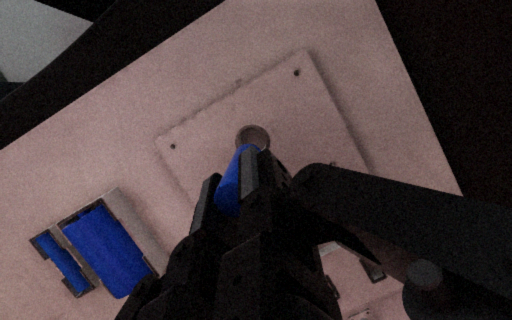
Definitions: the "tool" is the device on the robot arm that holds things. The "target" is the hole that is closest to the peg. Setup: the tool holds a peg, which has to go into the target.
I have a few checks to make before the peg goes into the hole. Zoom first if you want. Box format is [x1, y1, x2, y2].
[180, 110, 300, 230]
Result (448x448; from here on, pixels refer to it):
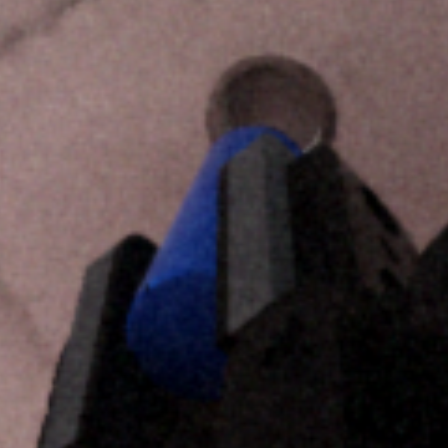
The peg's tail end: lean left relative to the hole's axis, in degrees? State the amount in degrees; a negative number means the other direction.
3
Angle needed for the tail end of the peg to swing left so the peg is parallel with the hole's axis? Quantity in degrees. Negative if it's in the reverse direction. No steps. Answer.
-3
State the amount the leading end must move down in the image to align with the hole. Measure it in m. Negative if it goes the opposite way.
-0.0032
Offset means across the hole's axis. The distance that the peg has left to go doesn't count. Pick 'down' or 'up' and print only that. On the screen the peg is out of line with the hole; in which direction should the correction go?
up
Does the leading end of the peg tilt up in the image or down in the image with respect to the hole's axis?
up
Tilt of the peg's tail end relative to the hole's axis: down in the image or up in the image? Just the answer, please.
down
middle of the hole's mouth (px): (271, 121)
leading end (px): (256, 176)
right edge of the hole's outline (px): (322, 121)
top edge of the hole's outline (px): (271, 71)
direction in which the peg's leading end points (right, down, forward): [0.10, -0.35, 0.93]
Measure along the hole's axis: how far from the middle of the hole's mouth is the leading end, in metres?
Hard to tell when looking along the axis: probably 0.0220 to 0.0420 m. A look from the side would help.
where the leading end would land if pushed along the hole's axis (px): (266, 140)
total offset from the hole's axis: 0.0033 m
